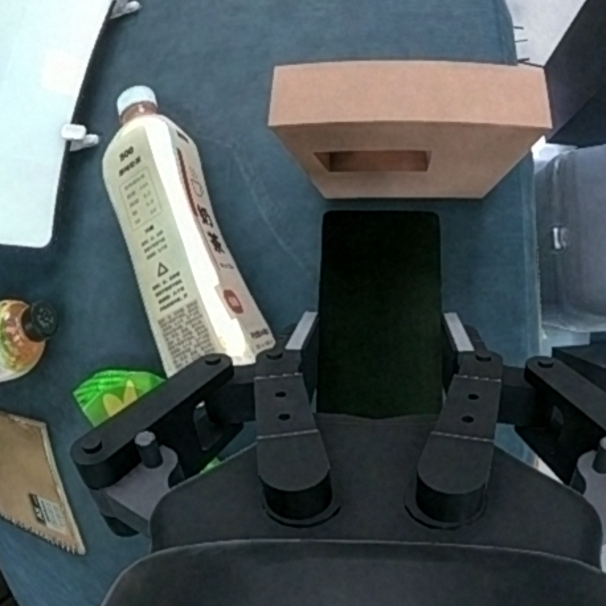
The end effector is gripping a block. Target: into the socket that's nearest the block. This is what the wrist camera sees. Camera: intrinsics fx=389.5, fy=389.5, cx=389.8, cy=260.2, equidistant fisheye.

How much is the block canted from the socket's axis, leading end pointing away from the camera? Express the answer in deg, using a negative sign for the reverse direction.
+12
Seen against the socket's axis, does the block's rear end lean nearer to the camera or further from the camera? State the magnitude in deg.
nearer, 12 degrees
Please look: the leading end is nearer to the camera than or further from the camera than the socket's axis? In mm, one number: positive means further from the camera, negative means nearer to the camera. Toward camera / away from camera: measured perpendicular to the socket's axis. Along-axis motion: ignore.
+2
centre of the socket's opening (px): (374, 161)
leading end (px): (380, 221)
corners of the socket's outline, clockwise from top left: (312, 151), (433, 150), (427, 171), (325, 172)
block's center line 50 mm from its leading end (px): (379, 335)
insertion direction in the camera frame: [0.00, -1.00, 0.06]
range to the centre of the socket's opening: 17.8 cm
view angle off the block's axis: 69 degrees
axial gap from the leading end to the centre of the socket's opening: 27 mm
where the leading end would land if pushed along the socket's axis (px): (381, 163)
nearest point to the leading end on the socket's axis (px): (373, 221)
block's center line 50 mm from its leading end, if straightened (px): (380, 334)
